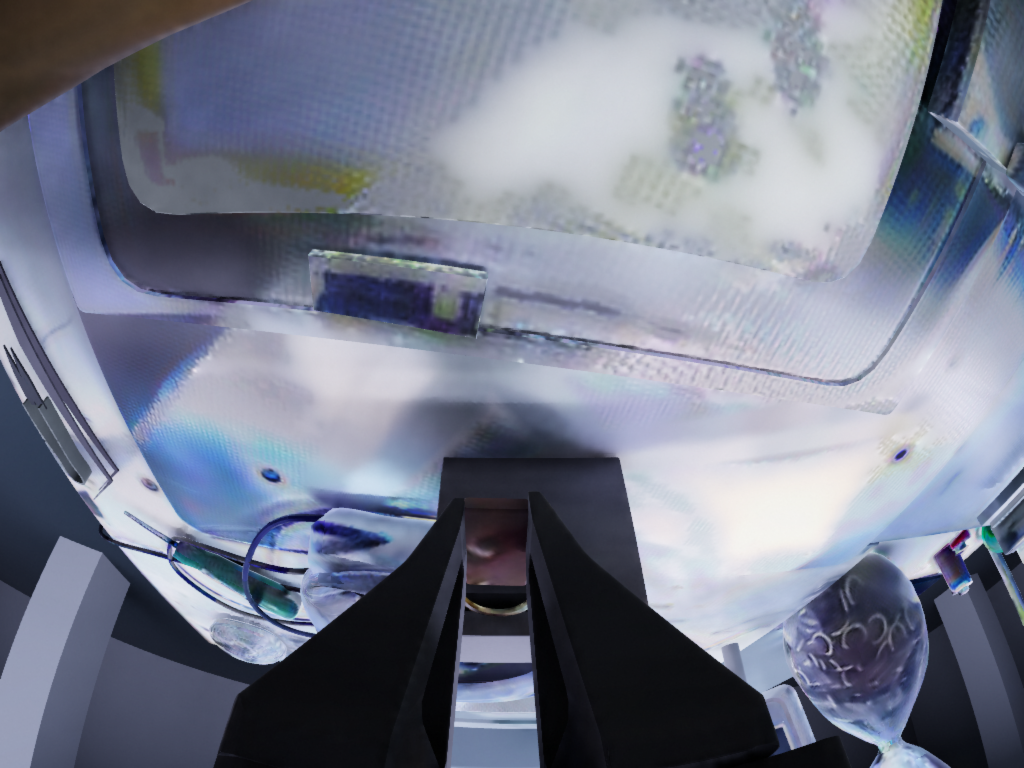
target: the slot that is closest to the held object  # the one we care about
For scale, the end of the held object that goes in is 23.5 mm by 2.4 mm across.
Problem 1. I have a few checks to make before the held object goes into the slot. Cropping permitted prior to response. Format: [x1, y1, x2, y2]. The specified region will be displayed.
[370, 490, 600, 720]
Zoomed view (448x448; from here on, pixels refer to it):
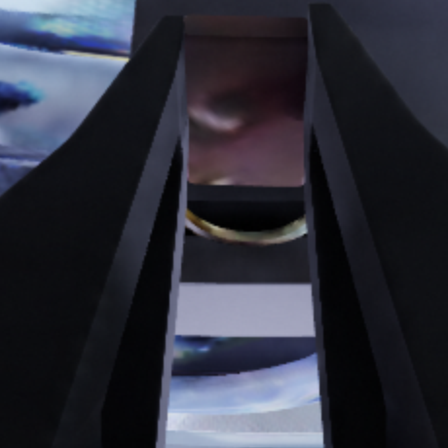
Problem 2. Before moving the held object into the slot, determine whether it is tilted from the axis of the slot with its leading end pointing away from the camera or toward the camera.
Toward
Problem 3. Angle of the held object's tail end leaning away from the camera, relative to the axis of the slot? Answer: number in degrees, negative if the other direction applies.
12
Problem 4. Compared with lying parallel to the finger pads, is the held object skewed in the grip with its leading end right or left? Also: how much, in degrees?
1° right
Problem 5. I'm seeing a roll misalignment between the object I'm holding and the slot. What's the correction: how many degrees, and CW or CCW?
2° CCW
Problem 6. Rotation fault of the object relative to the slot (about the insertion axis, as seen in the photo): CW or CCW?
CW
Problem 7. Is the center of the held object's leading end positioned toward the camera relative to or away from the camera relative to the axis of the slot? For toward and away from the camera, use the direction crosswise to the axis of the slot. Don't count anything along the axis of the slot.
Toward
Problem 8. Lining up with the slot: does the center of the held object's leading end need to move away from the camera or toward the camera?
Away
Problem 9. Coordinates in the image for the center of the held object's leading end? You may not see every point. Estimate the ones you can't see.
[247, 243]
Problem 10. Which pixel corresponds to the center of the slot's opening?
[246, 218]
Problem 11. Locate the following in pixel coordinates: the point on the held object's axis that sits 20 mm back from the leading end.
[246, 165]
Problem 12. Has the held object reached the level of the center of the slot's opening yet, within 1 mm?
Yes
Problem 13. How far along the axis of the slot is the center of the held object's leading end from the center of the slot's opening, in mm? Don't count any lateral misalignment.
0.3 mm
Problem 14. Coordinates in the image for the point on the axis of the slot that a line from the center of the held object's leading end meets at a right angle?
[246, 218]
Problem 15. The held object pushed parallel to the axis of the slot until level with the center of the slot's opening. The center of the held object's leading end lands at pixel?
[247, 244]
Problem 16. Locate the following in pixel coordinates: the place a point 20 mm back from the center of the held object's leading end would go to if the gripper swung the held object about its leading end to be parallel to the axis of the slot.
[246, 189]
